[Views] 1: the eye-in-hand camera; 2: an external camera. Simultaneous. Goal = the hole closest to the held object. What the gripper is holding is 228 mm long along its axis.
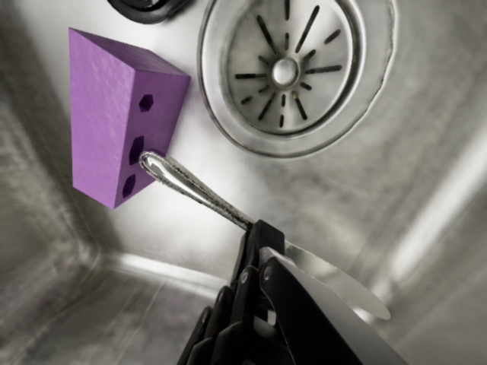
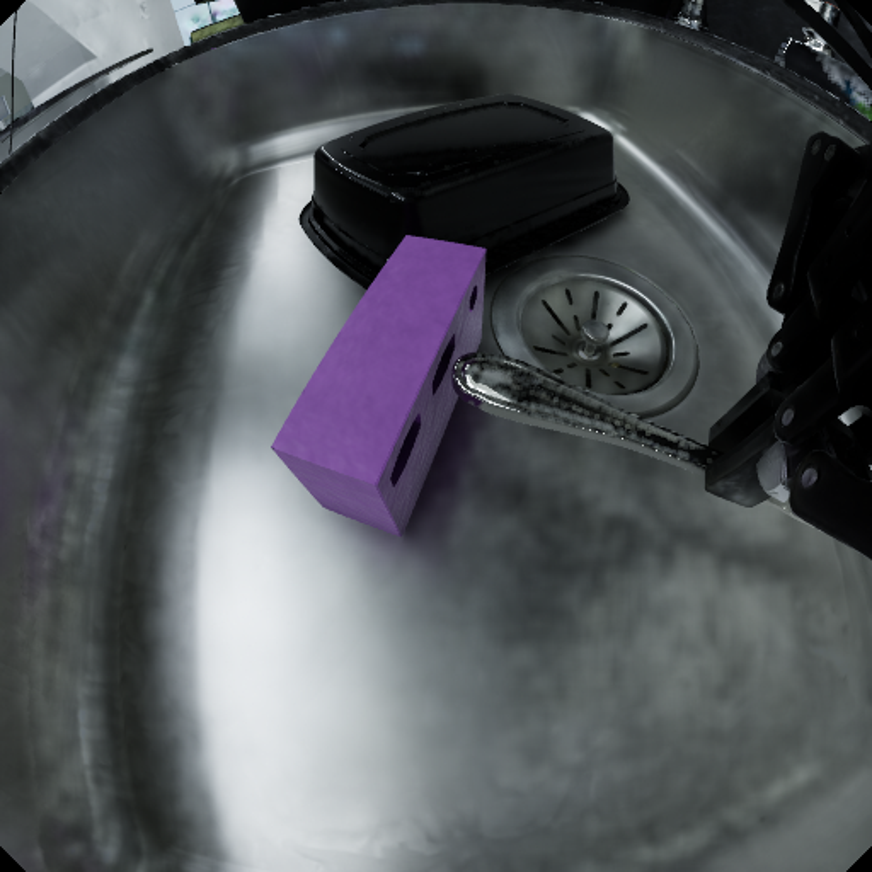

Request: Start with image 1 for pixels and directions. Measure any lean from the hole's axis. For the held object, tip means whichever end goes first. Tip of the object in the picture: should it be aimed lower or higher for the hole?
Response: lower
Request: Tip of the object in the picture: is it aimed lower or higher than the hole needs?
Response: higher
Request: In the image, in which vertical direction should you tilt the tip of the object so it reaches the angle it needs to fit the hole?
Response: Down
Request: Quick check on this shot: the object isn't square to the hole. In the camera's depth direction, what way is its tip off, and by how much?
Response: Toward the camera, 3°
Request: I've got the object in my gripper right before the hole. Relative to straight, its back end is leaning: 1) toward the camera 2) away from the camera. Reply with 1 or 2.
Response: 2
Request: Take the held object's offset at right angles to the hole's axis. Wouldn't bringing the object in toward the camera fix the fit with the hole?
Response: Yes
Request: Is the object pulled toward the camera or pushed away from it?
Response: pushed
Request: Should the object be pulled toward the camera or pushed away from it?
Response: pulled
